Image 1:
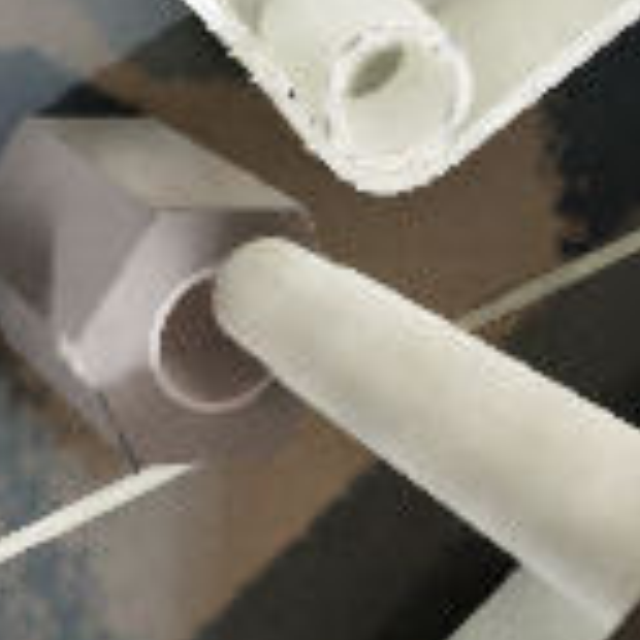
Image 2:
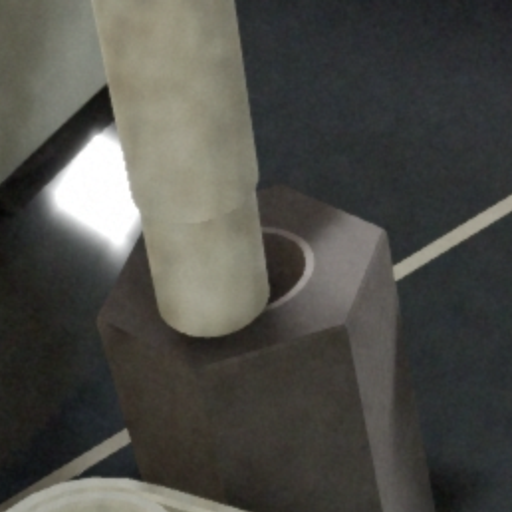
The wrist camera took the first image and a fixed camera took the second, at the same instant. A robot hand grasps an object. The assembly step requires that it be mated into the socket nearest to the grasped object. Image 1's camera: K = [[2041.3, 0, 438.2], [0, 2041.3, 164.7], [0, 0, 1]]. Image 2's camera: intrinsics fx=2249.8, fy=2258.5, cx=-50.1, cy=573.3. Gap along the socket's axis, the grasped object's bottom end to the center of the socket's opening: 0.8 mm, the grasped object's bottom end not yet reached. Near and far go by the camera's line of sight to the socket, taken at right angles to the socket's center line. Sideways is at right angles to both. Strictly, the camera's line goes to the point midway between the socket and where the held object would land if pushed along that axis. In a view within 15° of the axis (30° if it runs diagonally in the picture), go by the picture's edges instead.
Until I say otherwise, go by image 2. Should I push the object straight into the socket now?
Not yet. Tilt the object's rear end 3° left and 2° to the far side, pivoting on its leading end. Shift the object 4 mm right and 6 mm to the far side. Then push it straight in.
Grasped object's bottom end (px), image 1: (262, 290)
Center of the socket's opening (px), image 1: (222, 338)
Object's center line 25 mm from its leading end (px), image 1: (354, 349)
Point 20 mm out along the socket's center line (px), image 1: (298, 396)
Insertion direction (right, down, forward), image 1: [-0.49, -0.24, 0.84]
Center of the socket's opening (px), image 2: (239, 272)
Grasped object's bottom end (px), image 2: (214, 305)
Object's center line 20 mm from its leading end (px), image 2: (190, 163)
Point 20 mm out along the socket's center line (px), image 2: (206, 129)
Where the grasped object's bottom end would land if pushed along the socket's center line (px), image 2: (216, 310)
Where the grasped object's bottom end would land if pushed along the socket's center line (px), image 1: (259, 288)
